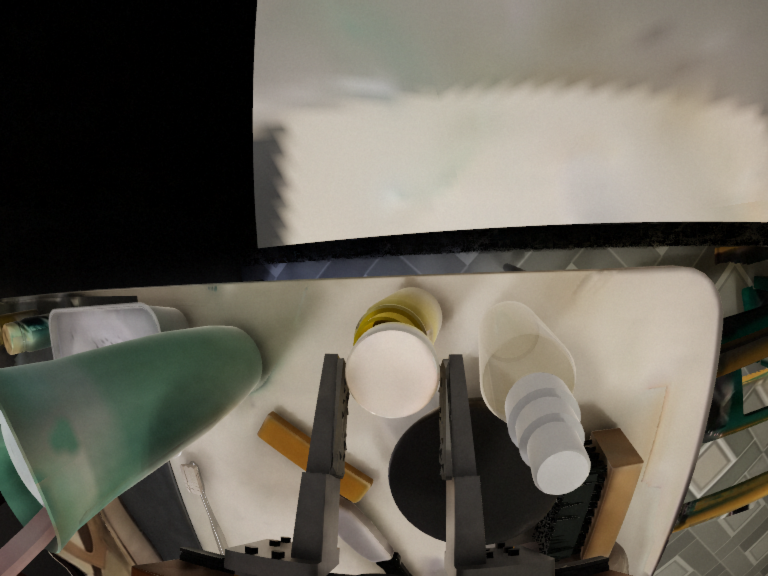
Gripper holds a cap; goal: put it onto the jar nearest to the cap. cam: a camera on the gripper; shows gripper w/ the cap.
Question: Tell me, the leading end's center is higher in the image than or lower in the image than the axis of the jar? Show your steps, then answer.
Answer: Leading end at (394, 365), jar at (384, 348)
Gap along the axis ≈ 16.1 mm
Pushed straight on, it lands at (402, 353)
Its miss has a component of 3.7 px toward the bottom of the picture
Scale that way ≈ 2.42 px/mm
Offset = 3.7 / 2.42 = 1.5 mm
Final answer: lower
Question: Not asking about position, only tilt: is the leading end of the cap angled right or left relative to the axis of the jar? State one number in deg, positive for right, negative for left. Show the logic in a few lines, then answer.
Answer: Leading end at (394, 365)
10 mm back along its center line: (392, 372)
If it were straight, that would be at (388, 374)
The difference has a component of 4.6 px right
At about 2.97 px/mm, that's 4.6 / 2.97 = 1.5 mm
Its rear end leans asin(1.5 / 10) = 9° that way, so its leading end points left
Final answer: -9
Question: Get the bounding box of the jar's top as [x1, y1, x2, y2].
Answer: [353, 316, 416, 378]
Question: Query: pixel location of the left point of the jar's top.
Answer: (353, 346)
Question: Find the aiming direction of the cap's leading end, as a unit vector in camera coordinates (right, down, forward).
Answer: [0.07, -0.02, 1.00]
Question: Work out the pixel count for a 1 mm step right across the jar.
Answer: 2.4
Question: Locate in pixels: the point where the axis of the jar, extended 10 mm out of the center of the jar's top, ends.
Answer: (378, 355)
